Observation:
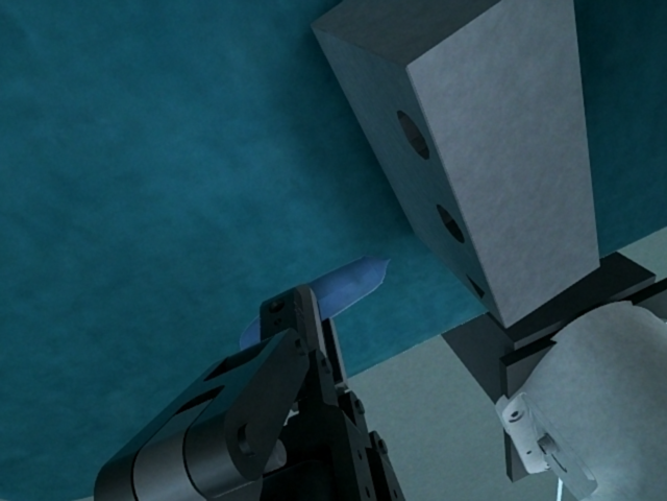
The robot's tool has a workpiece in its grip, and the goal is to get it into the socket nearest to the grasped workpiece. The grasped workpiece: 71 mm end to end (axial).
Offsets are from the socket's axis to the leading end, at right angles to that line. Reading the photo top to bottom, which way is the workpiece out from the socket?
Toward the top
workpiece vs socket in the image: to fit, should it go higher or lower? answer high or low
low
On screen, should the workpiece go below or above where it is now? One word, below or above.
below
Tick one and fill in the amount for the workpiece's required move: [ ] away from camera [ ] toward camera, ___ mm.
Toward camera, 4.4 mm
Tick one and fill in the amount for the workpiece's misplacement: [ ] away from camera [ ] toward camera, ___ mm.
Away from camera, 4.4 mm
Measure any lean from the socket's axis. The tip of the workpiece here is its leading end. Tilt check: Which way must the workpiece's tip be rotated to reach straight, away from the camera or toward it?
The tip must be rotated 3° toward the camera.
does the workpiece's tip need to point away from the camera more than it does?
no
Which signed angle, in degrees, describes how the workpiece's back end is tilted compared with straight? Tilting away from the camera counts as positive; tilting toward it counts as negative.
-3°
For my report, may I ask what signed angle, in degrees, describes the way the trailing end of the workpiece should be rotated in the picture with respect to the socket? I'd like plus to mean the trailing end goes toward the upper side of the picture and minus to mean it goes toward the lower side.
-4°
